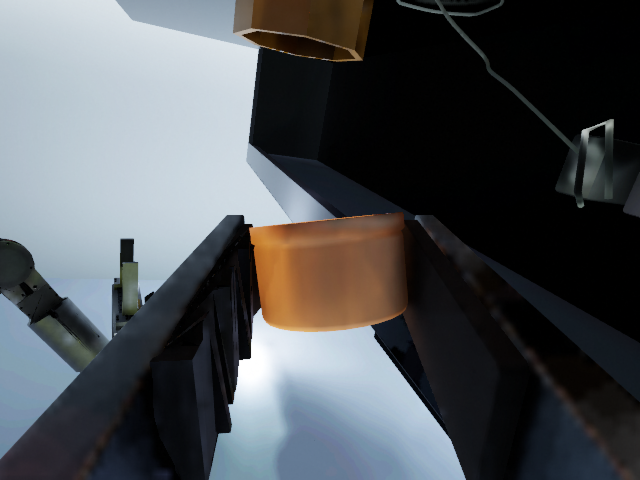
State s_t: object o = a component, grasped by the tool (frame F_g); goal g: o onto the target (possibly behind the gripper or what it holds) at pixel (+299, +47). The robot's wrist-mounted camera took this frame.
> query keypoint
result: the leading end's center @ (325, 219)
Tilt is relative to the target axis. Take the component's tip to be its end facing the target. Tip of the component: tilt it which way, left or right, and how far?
15° to the right

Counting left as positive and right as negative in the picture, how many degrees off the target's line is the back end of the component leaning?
-15°

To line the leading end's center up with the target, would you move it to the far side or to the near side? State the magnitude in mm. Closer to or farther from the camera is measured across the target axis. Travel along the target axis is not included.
far side, 8.1 mm

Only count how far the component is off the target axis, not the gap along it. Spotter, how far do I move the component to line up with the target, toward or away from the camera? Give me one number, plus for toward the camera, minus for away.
-8.1 mm
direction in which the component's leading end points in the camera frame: [-0.10, -0.99, -0.06]
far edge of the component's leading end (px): (326, 219)
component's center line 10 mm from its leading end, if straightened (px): (317, 264)

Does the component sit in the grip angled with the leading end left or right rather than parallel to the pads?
left
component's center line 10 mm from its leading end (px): (330, 268)

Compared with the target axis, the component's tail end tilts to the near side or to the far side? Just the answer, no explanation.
near side

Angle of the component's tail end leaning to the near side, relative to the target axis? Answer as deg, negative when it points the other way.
16
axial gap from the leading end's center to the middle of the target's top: 31.4 mm
